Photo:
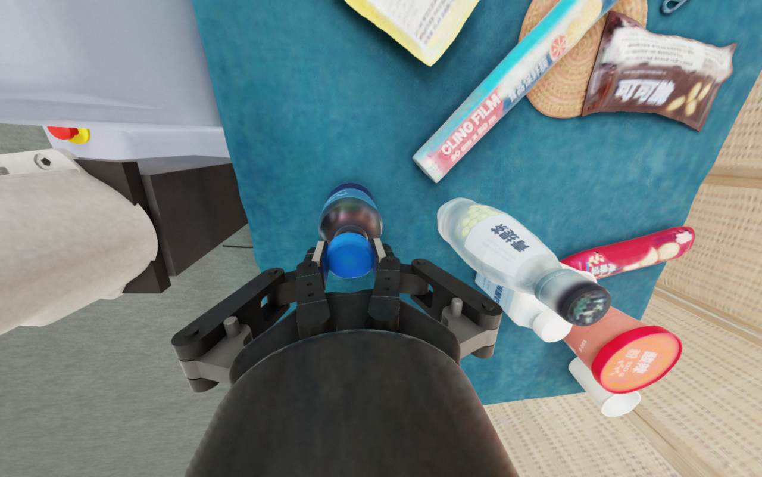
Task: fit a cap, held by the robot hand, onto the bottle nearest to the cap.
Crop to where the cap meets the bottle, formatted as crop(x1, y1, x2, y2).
crop(290, 190, 390, 290)
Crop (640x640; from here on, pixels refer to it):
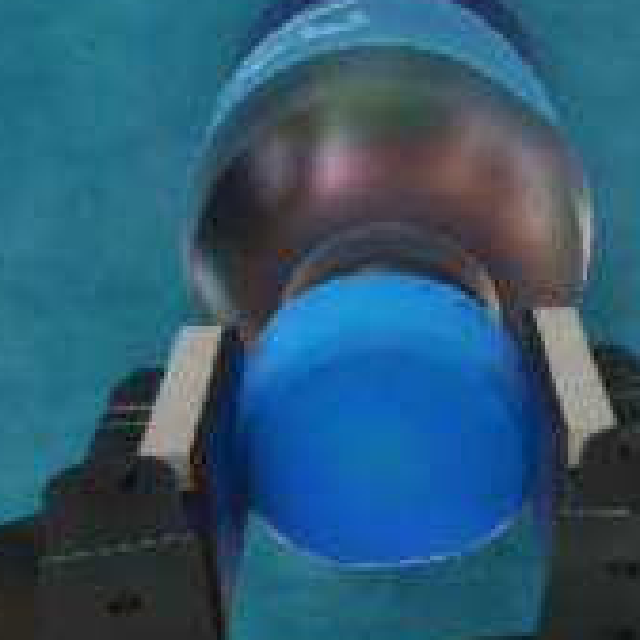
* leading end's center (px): (385, 398)
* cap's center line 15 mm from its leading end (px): (385, 468)
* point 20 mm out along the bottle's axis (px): (387, 435)
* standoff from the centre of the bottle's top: 5.8 mm
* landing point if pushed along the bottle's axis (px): (386, 378)
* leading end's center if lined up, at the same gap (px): (388, 383)

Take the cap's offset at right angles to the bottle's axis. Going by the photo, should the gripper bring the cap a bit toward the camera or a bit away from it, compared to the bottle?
A bit toward the camera, 1.9 mm.

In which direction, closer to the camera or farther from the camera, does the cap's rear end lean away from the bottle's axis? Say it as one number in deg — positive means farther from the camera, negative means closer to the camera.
+7
